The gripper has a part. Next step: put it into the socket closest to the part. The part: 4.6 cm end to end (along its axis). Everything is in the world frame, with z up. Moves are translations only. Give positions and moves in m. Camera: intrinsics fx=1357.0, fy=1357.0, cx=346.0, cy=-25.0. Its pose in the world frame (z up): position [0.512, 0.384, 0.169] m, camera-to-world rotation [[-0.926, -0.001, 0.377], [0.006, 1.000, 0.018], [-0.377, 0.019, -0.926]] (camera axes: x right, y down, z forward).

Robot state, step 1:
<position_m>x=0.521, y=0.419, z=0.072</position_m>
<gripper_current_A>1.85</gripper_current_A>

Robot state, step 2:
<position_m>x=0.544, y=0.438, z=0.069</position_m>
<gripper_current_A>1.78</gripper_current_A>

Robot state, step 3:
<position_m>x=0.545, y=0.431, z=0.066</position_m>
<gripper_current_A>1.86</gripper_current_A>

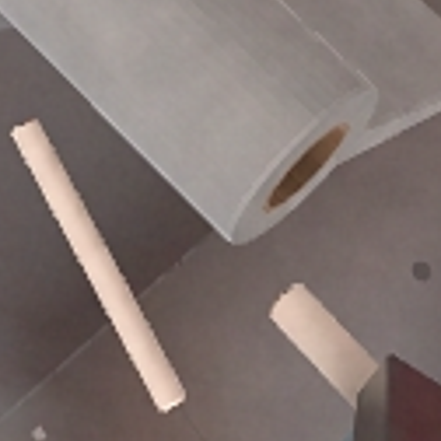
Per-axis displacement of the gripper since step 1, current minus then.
x=0.024, y=0.012, z=-0.006

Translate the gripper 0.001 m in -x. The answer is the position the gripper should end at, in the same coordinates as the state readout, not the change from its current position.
x=0.544, y=0.431, z=0.066
